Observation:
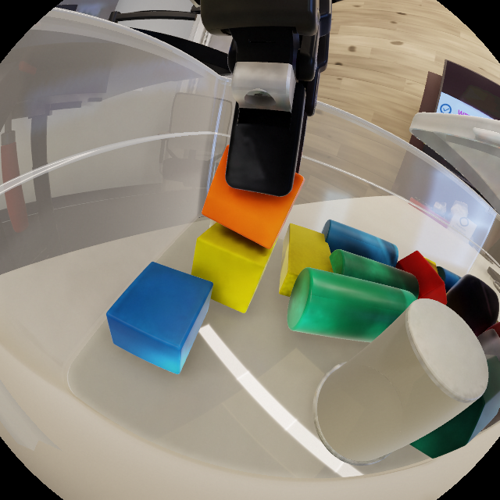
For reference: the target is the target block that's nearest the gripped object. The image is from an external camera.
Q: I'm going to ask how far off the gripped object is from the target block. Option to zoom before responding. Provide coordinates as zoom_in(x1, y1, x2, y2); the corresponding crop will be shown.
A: zoom_in(150, 130, 310, 290)
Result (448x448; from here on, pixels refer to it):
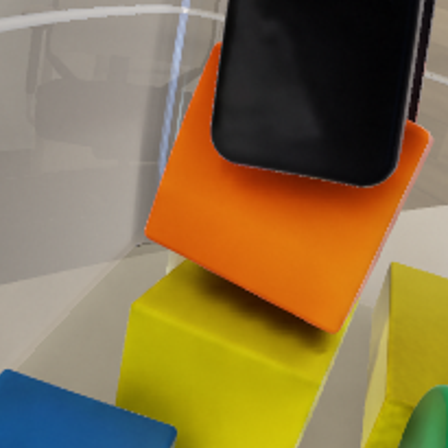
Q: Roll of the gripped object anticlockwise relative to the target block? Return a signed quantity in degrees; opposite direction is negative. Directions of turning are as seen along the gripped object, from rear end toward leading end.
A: -1
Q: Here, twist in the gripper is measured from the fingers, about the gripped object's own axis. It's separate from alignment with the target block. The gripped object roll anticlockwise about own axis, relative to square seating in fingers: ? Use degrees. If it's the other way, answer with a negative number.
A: 0
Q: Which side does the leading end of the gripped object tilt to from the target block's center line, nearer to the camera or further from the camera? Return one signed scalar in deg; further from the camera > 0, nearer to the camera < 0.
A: -7
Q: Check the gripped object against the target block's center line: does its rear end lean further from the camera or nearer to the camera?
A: further
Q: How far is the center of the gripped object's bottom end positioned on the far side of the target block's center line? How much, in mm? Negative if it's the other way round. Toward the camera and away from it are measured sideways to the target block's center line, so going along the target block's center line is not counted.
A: 0.0
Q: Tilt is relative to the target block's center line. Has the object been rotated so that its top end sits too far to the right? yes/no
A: yes
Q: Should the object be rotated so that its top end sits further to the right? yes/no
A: no
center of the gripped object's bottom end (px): (265, 264)
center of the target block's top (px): (257, 294)
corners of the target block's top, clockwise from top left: (127, 301), (212, 234), (363, 289), (321, 378)
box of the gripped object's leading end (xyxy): [139, 210, 365, 339]
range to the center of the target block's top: 9.6 cm
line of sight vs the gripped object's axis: 72°
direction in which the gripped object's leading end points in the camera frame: [-0.40, 0.83, 0.40]
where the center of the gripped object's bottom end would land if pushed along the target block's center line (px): (257, 294)
